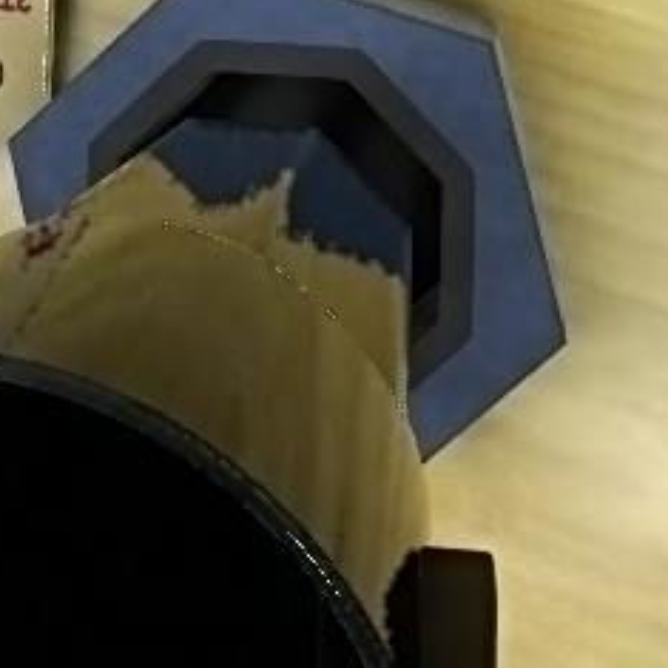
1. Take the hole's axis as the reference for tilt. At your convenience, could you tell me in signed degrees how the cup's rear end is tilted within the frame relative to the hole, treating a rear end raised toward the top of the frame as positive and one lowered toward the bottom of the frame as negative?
-7°
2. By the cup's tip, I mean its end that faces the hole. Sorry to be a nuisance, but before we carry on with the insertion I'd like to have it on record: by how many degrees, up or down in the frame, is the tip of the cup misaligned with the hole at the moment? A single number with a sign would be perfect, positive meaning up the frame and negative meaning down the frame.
+7°
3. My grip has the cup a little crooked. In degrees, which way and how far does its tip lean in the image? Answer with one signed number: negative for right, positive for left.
-2°
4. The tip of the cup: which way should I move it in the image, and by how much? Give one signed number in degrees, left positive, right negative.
2°
